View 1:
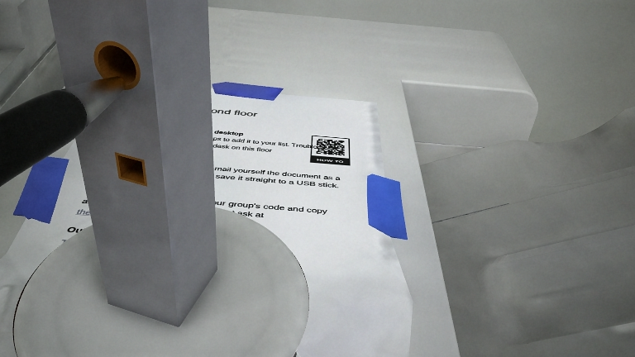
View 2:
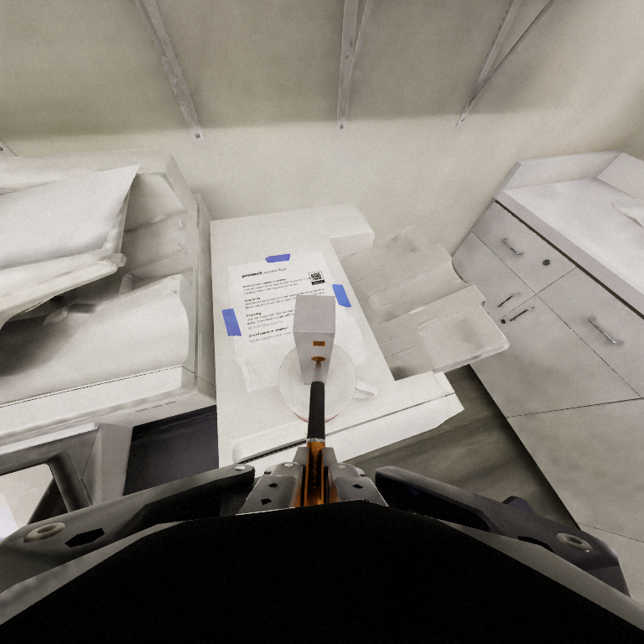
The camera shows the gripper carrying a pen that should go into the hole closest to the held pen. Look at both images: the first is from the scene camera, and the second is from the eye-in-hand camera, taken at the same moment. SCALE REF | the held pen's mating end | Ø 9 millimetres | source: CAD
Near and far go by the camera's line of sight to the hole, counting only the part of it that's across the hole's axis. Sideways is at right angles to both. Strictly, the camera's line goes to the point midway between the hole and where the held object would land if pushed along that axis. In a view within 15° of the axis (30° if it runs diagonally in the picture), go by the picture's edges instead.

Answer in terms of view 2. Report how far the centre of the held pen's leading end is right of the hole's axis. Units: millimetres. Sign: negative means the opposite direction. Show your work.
Leading end at (318, 361), hole at (318, 358)
Gap along the axis ≈ 0.3 mm
Pushed straight in, it lands at (318, 360)
Its miss has a component of 0.1 px right
Scale that way ≈ 1.28 px/mm
Offset = 0.1 / 1.28 = 0.1 mm
So: 0.1
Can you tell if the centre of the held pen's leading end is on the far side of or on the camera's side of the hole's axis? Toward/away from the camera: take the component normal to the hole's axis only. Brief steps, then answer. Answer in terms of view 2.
View 2: leading end at (318, 361), hole at (318, 358)
View 1: leading end at (118, 83), hole at (117, 65)
Let g be the gap along the axis, d the offset away from view 2's camera, and s the offset to the right in view 2
s ≈ 0.1 mm
In view 2 it looks 1.7 mm out along the axis: 0.94 g + 0.34 d = 1.7
In view 1 it looks 3.3 mm across the axis (down is positive): 0.77 d + 0.64 s = 3.3
Solving: g = 0.3 mm, d = 4.2 mm
So: far side
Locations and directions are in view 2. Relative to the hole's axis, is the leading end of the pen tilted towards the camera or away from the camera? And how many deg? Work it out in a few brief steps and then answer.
If it were straight, the pen would be seen about 71° from end-on
It's seen about 64° from end-on
Its tail end leans 71 - 64 = 7° towards the camera, so its leading end points away from the camera
So: away, 7 deg
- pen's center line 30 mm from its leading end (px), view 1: (26, 134)
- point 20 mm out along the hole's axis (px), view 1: (59, 106)
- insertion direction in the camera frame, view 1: [0.31, -0.55, 0.77]
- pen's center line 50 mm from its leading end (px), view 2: (316, 431)
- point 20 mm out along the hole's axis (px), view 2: (317, 385)
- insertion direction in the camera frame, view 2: [0.03, -0.86, 0.50]
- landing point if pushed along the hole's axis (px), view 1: (119, 82)
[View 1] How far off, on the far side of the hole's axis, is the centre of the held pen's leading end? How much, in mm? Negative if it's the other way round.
2.7
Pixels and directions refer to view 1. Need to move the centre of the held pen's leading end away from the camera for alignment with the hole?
no
